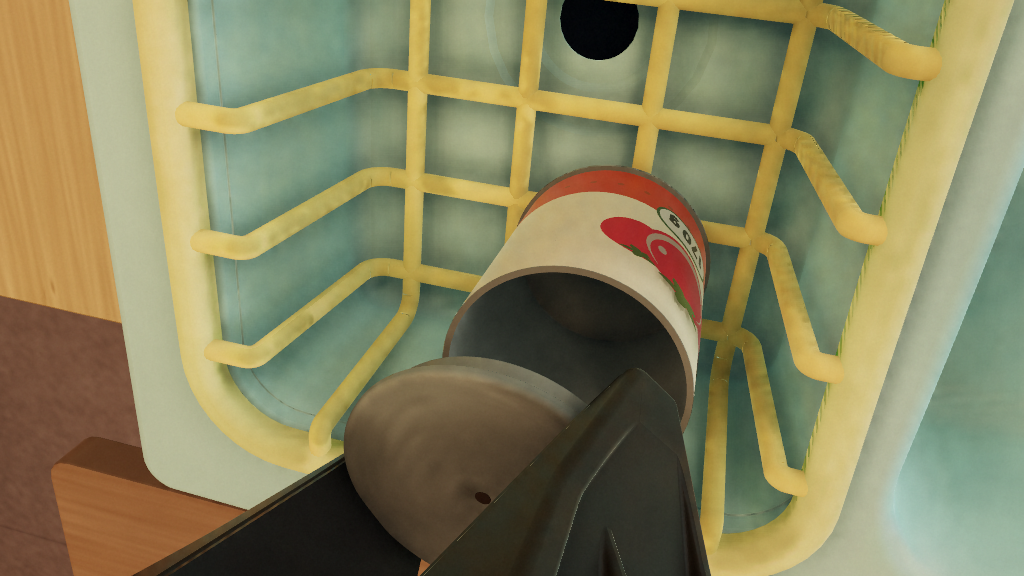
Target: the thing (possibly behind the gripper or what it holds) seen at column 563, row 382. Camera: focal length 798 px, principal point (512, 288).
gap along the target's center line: 21.3 mm

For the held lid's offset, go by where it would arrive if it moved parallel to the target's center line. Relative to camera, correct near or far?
Near
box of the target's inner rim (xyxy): [448, 272, 686, 479]
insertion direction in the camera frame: [0.25, -0.42, 0.87]
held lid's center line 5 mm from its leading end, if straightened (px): (491, 482)

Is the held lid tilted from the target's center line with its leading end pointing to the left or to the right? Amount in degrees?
1° right
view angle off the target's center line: 34°
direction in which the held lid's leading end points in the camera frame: [0.31, -0.55, 0.78]

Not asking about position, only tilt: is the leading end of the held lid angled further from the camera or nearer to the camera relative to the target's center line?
nearer

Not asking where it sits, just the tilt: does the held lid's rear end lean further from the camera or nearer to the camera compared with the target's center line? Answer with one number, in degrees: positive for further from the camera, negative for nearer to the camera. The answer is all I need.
9
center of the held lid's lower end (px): (499, 462)
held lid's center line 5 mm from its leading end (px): (488, 486)
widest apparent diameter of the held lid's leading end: 272 px
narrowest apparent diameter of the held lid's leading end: 176 px
